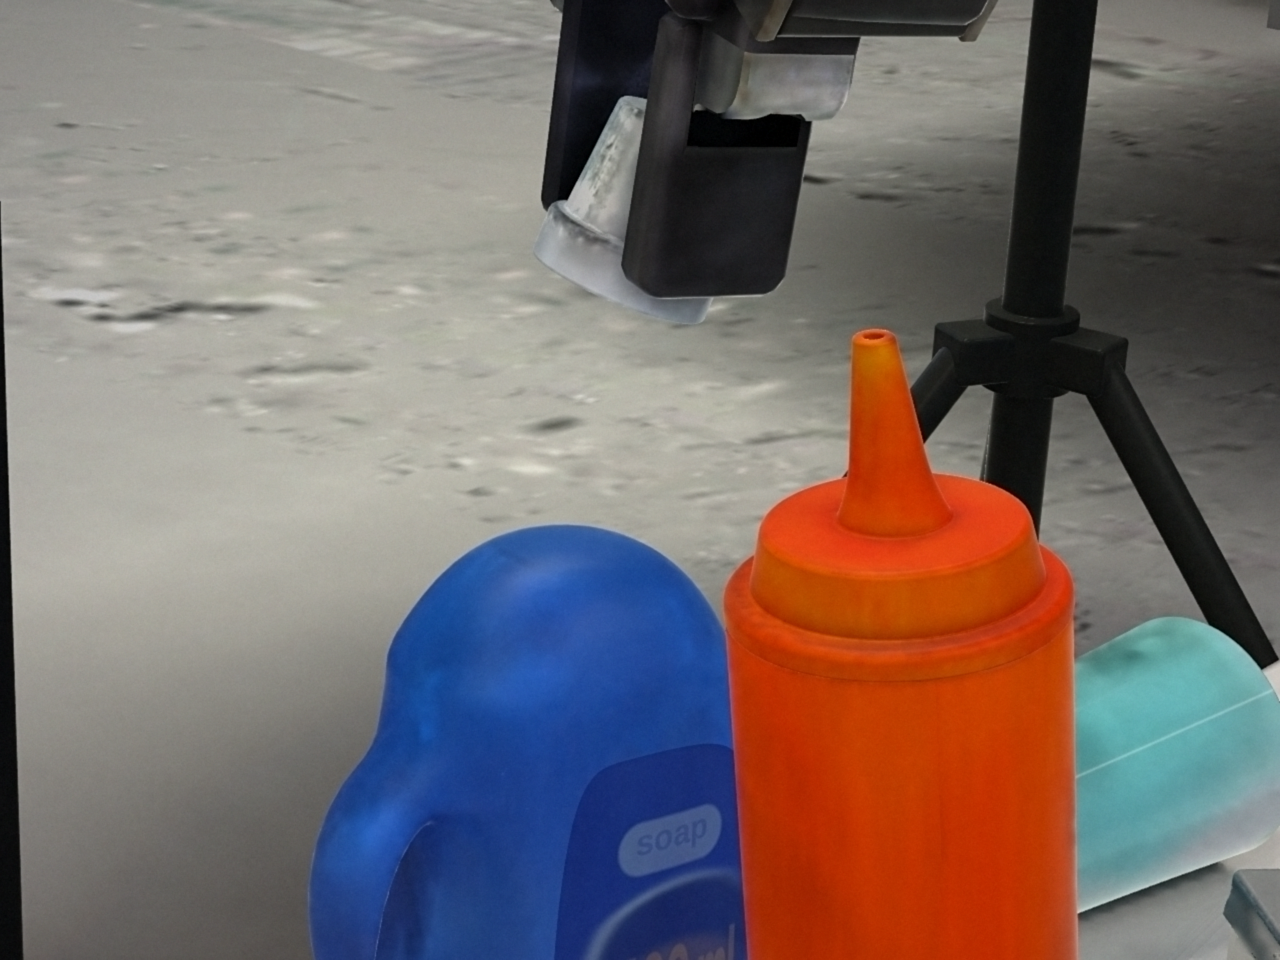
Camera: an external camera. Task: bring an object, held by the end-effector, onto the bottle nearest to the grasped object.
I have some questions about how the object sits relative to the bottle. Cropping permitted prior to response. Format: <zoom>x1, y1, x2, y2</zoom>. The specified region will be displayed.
<zoom>380, 190, 890, 700</zoom>
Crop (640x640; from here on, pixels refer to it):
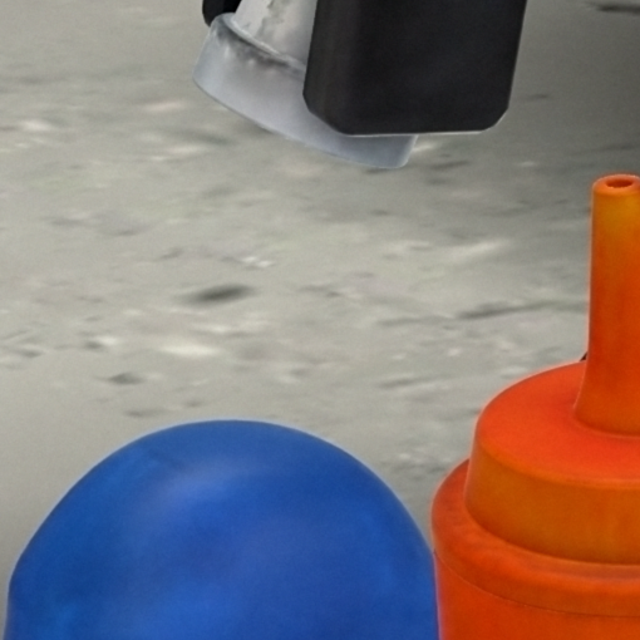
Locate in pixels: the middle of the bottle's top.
[219, 438]
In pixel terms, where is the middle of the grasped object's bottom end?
[298, 120]
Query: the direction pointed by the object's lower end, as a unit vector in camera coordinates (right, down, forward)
[-0.38, 0.89, 0.24]
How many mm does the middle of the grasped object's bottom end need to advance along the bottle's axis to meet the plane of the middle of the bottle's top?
37.6 mm
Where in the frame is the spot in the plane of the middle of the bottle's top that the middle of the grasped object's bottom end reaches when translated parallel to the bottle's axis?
[280, 439]
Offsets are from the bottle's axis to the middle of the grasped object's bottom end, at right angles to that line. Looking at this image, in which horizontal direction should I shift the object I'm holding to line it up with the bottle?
To the left.
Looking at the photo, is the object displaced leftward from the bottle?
No
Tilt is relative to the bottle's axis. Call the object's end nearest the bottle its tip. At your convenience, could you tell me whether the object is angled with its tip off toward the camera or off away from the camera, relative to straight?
Toward
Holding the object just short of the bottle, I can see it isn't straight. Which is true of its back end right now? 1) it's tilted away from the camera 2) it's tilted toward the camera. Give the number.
1
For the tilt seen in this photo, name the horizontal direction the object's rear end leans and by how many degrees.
Right, 19.3°
